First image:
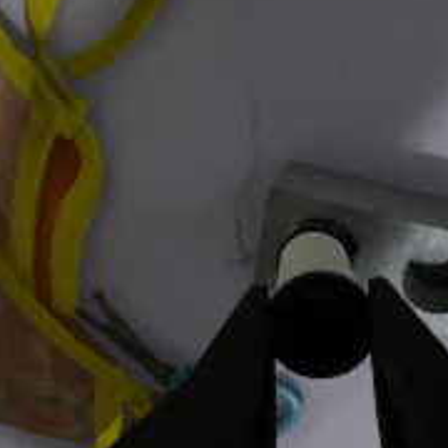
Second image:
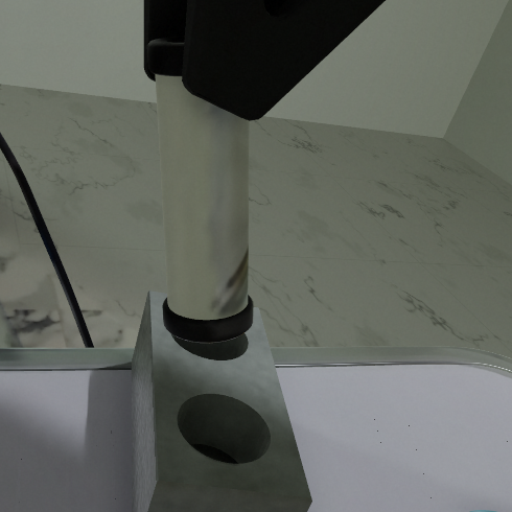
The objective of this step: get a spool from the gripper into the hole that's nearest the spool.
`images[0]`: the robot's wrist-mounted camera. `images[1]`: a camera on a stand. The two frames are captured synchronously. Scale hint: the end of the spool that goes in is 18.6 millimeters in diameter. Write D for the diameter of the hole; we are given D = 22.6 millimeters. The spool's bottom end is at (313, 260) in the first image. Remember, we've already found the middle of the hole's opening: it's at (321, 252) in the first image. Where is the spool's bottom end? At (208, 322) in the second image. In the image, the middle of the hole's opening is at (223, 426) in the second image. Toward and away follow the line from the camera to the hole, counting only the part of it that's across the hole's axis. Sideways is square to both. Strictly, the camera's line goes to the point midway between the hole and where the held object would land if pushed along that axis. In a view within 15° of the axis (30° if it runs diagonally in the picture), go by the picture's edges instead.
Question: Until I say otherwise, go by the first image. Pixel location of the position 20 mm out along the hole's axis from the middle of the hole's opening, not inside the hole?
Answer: (307, 282)
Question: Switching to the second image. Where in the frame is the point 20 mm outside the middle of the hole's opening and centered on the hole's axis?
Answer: (248, 361)
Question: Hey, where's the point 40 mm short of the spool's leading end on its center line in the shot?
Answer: (204, 123)
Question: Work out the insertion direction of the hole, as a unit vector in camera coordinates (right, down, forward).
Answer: [-0.20, 0.78, 0.59]
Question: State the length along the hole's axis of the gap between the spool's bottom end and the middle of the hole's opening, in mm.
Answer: 28 mm
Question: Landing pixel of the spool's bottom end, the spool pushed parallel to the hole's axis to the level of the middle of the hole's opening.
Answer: (178, 417)
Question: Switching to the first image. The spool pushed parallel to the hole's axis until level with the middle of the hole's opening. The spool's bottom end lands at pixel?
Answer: (332, 220)
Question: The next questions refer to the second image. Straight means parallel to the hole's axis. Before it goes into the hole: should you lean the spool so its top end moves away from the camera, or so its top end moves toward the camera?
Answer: toward
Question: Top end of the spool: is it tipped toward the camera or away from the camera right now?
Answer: away
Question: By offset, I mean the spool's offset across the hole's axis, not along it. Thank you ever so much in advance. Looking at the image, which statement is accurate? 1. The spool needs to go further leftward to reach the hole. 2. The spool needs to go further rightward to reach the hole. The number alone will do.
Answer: 2
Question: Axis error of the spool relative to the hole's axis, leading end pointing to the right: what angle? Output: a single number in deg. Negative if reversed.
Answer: 16
